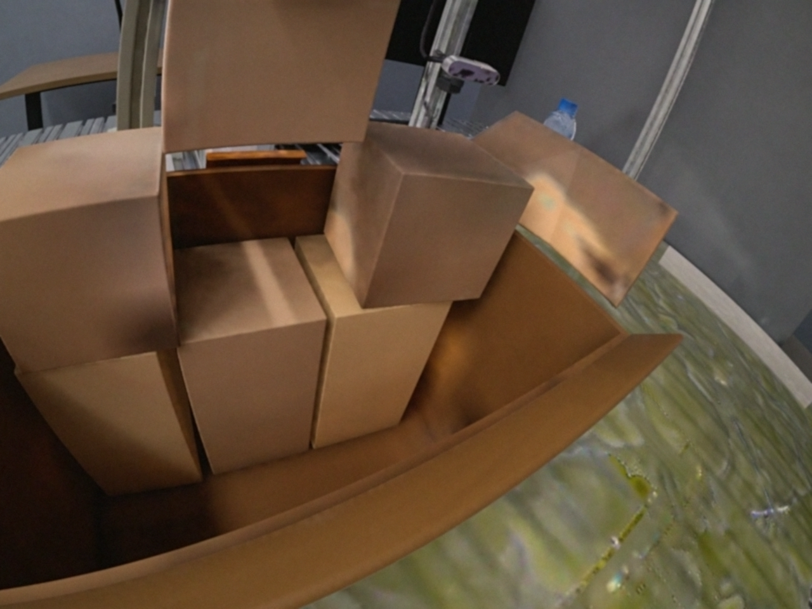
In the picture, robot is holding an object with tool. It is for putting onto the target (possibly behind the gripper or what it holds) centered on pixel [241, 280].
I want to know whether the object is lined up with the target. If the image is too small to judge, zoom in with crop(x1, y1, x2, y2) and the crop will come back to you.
crop(0, 0, 480, 480)
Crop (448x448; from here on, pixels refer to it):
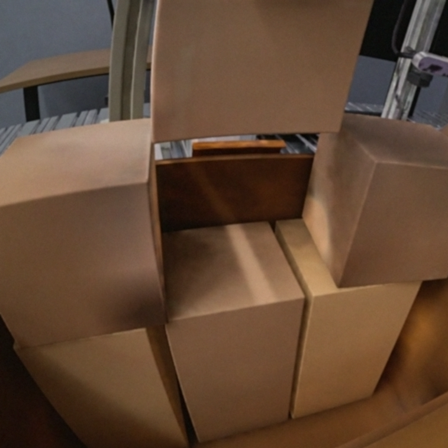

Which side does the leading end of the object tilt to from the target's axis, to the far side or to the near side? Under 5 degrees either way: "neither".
neither

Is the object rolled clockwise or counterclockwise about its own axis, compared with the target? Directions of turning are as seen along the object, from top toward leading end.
Counterclockwise

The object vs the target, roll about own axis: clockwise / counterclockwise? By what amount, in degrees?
Counterclockwise, 3 degrees

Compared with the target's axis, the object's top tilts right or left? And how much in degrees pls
Left, 1 degree

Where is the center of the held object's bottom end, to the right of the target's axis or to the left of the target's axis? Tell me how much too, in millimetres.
Left, 0.2 mm

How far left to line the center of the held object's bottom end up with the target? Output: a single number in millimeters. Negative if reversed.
-0.2

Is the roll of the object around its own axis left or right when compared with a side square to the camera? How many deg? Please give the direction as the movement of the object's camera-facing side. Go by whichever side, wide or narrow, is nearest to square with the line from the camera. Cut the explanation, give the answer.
Right, 13 degrees

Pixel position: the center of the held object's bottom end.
(231, 106)

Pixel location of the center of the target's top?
(225, 261)

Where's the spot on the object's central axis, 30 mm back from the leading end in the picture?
(242, 18)

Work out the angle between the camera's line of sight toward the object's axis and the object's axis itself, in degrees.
74 degrees

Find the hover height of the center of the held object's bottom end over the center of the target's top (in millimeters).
65.9 mm

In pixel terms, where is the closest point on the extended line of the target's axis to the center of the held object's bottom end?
(232, 106)

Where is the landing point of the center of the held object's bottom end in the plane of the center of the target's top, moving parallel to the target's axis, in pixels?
(224, 261)
